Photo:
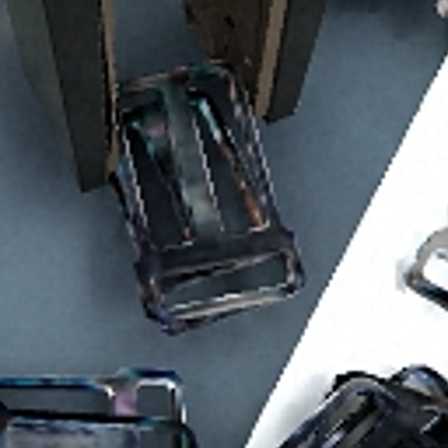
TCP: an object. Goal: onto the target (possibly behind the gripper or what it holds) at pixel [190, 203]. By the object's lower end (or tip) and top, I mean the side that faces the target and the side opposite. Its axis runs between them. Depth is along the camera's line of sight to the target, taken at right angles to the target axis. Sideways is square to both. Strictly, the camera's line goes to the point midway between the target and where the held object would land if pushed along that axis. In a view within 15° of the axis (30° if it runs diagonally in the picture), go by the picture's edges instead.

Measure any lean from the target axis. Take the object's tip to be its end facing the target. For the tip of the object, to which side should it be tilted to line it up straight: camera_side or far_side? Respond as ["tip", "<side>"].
["tip", "camera_side"]
